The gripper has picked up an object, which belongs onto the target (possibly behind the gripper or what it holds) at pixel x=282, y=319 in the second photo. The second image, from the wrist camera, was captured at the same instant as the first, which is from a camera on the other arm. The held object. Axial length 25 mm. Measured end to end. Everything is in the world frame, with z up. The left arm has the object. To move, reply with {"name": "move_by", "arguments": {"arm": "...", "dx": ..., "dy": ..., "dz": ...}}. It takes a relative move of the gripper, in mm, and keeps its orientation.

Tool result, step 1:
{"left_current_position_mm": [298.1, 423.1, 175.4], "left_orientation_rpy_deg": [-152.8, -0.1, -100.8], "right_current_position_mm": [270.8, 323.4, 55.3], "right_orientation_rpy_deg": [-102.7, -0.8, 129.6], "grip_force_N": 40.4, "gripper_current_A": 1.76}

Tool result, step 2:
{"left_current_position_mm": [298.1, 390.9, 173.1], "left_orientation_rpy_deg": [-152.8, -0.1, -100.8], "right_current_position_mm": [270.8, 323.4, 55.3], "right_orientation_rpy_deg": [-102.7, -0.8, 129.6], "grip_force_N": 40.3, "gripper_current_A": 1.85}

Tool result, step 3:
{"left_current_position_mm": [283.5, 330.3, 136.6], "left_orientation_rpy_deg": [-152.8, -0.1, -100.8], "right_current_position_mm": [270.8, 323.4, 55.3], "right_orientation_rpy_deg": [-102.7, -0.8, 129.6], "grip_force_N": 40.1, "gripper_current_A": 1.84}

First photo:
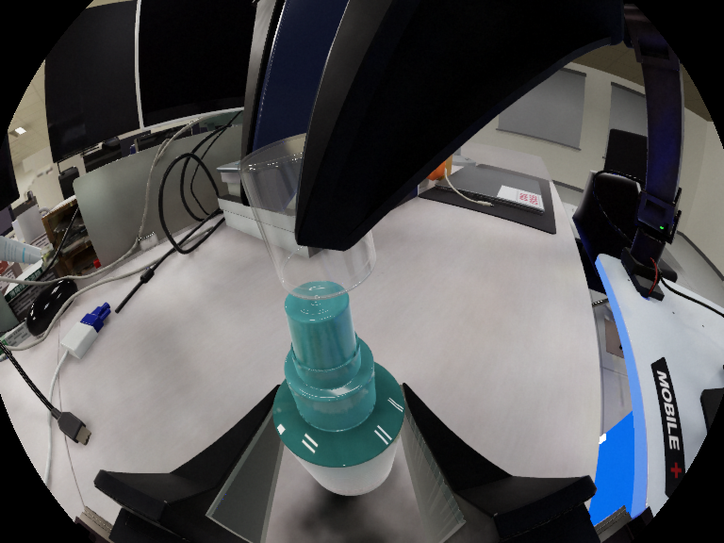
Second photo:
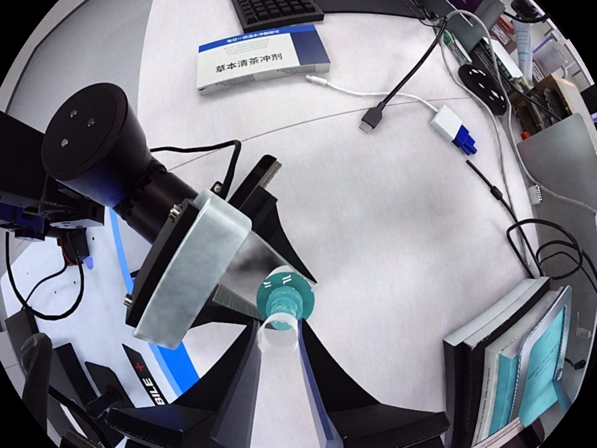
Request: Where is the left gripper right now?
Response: [283.5, 330.3, 136.6]
